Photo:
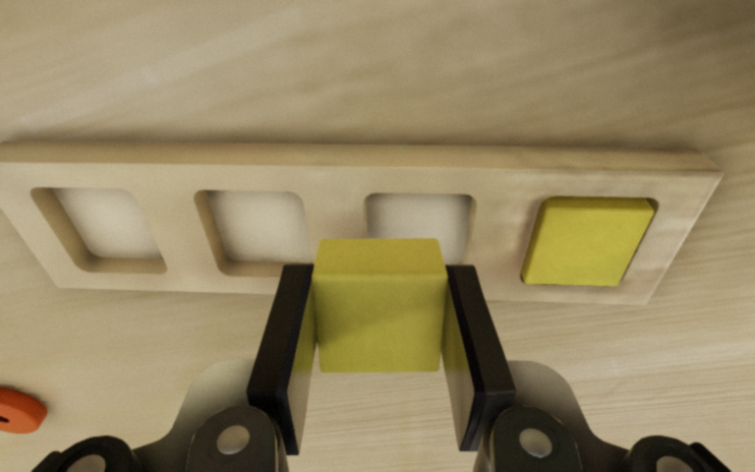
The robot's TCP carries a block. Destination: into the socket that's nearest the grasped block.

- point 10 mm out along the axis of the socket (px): (418, 263)
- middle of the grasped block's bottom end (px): (379, 285)
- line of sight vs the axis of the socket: 40°
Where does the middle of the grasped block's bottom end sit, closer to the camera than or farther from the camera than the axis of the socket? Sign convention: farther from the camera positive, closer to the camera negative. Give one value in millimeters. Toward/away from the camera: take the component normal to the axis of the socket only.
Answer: -2.8
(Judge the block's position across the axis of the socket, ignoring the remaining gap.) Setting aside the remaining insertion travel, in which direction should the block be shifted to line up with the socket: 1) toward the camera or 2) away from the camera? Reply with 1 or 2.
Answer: 2
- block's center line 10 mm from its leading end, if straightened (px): (376, 313)
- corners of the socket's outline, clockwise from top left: (362, 192), (478, 194), (464, 283), (366, 280)
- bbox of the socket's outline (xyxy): [362, 192, 478, 283]
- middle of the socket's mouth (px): (417, 241)
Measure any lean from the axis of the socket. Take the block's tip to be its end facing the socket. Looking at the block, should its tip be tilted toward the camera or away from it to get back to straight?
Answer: toward
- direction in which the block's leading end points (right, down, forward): [-0.01, -0.49, 0.87]
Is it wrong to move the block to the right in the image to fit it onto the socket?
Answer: No
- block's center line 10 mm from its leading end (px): (379, 308)
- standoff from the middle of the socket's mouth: 22.1 mm
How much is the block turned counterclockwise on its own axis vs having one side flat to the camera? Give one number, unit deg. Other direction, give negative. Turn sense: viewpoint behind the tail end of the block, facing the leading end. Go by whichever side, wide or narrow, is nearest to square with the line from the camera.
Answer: -1
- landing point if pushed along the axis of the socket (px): (382, 234)
